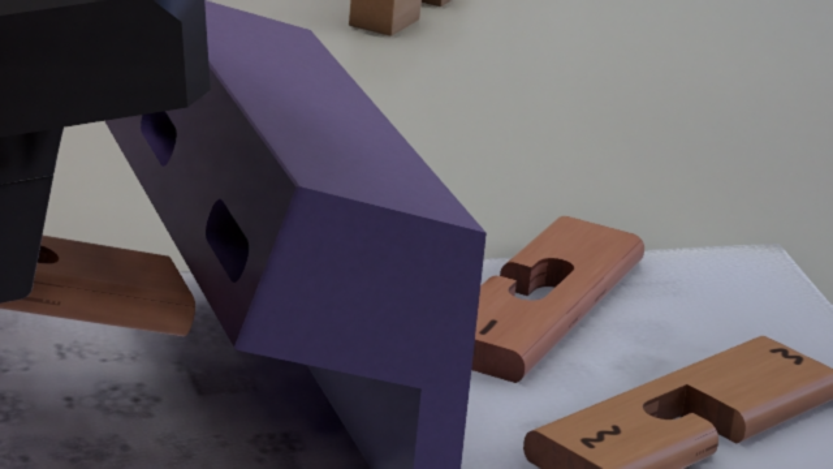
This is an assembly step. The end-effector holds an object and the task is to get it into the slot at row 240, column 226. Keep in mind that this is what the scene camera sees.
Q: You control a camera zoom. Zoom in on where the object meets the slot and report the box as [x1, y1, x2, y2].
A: [40, 169, 340, 469]
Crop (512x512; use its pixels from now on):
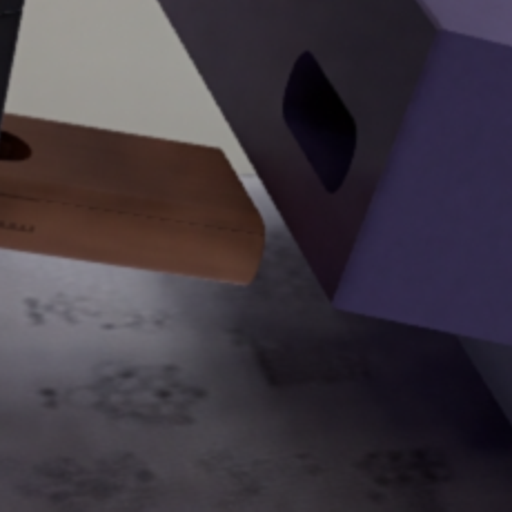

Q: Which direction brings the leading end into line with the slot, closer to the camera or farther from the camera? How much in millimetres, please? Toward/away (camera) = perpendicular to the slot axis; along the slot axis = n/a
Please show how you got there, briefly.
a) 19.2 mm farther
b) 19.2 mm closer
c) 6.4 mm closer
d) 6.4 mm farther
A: Leading end at [231, 215], slot at [318, 120]
Gap along the axis ≈ 1.5 mm
Pushed straight in, it lands at [242, 217]
Its miss has a component of 53.0 px farther from the camera
Scale that way ≈ 2.76 px/mm
Offset = 53.0 / 2.76 = 19.2 mm
Answer: b

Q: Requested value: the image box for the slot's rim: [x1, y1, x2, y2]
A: [283, 50, 356, 193]

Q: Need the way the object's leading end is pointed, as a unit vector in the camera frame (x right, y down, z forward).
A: [0.89, 0.16, 0.44]

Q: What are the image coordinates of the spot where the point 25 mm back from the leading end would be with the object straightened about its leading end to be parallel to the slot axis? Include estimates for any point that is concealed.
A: [54, 176]
